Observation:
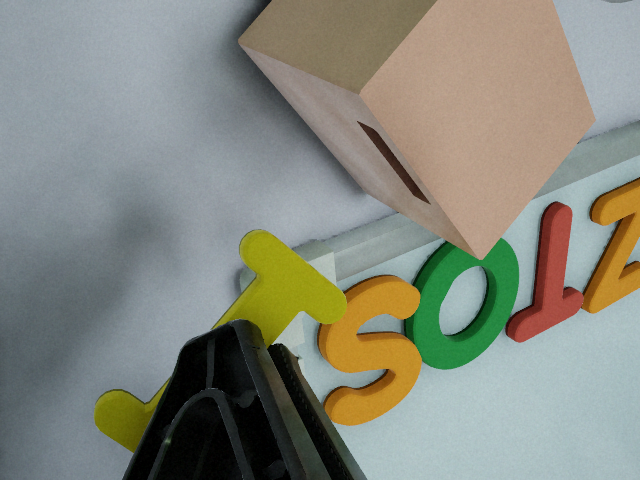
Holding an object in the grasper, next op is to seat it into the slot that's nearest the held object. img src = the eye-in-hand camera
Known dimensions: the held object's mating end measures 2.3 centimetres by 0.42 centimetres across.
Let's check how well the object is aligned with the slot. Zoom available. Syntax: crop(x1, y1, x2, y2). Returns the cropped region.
crop(220, 50, 560, 390)
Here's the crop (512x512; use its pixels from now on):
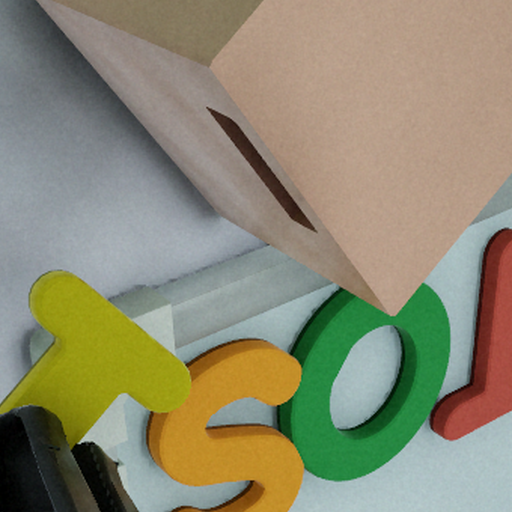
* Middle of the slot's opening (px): [265, 173]
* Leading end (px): [133, 319]
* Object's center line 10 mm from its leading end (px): [78, 384]
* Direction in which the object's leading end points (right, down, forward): [0.64, -0.76, 0.07]

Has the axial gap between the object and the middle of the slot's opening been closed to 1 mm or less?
No
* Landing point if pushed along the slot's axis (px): [259, 169]

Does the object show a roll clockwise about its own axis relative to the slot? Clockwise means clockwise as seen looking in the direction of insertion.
No

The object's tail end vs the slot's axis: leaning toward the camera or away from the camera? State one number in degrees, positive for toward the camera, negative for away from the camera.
0.1

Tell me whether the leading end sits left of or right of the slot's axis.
Left

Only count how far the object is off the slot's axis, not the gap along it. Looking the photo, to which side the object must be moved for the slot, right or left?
Right
